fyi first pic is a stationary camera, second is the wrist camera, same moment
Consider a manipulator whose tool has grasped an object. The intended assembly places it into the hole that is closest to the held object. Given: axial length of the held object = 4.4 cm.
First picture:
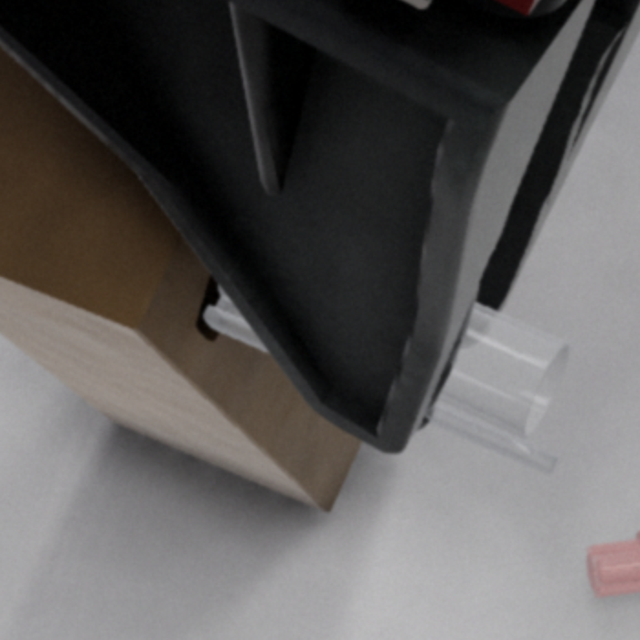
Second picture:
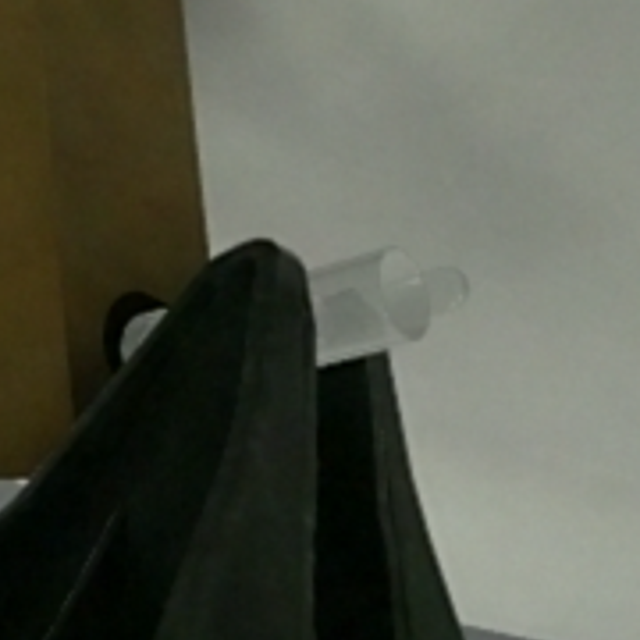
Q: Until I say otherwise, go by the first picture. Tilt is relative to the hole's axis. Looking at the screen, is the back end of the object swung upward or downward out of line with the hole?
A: downward
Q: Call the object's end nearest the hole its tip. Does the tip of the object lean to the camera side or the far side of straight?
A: It leans to the camera side, by 3°.
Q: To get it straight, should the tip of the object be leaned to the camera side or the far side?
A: Lean it 3° to the far side.
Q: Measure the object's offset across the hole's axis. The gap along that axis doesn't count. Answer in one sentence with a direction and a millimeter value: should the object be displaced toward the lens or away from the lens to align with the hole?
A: It should be displaced 1.9 mm away from the lens.
